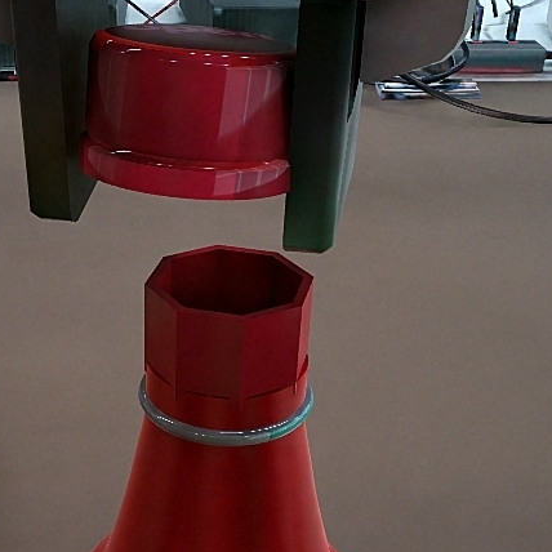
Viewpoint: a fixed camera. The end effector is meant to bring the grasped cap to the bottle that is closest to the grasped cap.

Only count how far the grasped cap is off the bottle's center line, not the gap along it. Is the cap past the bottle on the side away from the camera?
No
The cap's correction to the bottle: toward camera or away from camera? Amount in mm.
Away from camera, 0.7 mm.
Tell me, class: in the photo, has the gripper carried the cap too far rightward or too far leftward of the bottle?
It has carried it too far leftward.
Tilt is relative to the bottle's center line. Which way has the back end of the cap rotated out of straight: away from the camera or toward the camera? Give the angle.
Away from the camera, 7.8°
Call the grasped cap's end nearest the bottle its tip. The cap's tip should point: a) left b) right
b
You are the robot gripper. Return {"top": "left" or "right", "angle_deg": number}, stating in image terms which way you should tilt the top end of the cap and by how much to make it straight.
{"top": "left", "angle_deg": 4.0}
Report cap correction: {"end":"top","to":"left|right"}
{"end":"top","to":"left"}
